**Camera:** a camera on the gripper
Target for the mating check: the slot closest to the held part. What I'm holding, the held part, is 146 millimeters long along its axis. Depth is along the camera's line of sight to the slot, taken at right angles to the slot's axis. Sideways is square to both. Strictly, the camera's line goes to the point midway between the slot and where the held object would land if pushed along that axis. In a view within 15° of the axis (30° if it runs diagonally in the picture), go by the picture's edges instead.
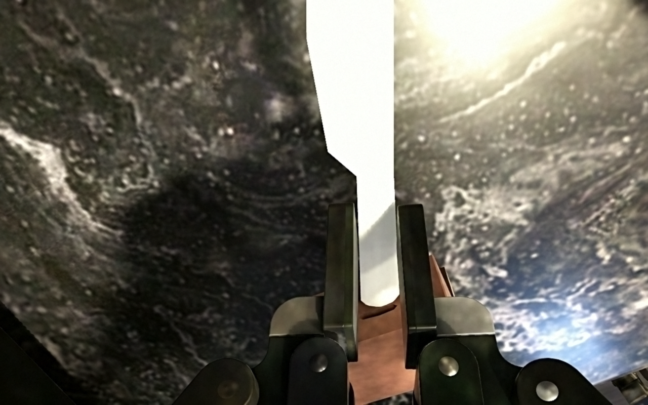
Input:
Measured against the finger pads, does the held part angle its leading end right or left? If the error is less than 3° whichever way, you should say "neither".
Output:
neither

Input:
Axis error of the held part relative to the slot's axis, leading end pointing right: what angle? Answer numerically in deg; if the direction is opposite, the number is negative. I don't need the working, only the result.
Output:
-12

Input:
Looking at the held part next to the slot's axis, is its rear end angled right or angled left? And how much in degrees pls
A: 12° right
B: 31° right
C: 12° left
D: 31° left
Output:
A

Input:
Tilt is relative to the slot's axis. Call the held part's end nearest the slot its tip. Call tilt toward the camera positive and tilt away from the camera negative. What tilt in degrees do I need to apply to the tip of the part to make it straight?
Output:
+12°

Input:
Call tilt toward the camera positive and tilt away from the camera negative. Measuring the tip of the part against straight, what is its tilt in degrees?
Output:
-12°

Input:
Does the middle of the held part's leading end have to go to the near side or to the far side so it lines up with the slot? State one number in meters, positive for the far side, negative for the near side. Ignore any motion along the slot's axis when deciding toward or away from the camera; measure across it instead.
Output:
-0.0014

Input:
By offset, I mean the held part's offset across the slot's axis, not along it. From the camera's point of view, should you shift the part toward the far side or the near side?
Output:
The near side
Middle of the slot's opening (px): (377, 312)
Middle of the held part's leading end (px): (381, 304)
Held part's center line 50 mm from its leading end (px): (373, 218)
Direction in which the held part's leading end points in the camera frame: [0.13, 0.61, 0.78]

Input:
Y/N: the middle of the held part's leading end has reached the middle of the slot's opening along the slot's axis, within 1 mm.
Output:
Yes
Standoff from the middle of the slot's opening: 0.0009 m
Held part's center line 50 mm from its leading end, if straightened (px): (324, 213)
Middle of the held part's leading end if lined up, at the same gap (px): (377, 311)
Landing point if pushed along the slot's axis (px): (381, 305)
